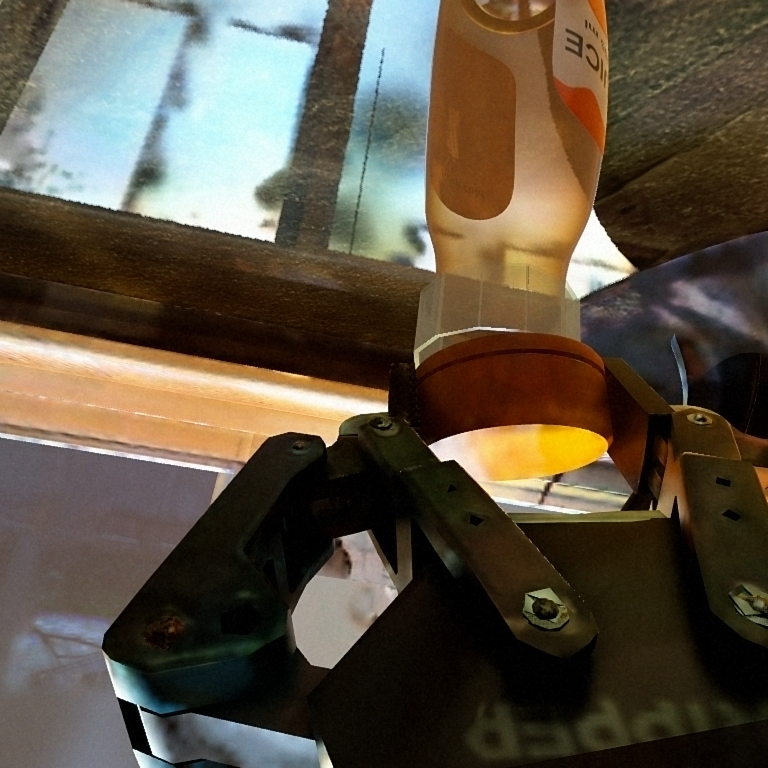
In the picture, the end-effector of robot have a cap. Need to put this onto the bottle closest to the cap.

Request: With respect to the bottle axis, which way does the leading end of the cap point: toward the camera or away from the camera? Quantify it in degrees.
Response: away, 2°

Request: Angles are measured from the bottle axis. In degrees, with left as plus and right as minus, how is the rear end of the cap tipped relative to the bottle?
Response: -7°

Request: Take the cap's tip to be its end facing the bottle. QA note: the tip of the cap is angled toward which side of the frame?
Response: Left

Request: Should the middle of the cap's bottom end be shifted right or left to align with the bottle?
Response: left

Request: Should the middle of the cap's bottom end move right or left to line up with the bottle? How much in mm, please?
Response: left, 3.0 mm

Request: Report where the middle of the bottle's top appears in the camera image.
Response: (493, 366)

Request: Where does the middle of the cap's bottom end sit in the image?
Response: (503, 378)

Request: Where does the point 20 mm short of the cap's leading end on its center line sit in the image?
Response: (510, 443)

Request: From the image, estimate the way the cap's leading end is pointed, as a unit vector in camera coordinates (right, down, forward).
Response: [0.00, -0.90, 0.43]

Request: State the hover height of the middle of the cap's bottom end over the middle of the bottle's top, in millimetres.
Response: 3.8 mm

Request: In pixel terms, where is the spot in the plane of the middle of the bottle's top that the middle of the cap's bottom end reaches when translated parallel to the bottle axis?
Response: (504, 366)
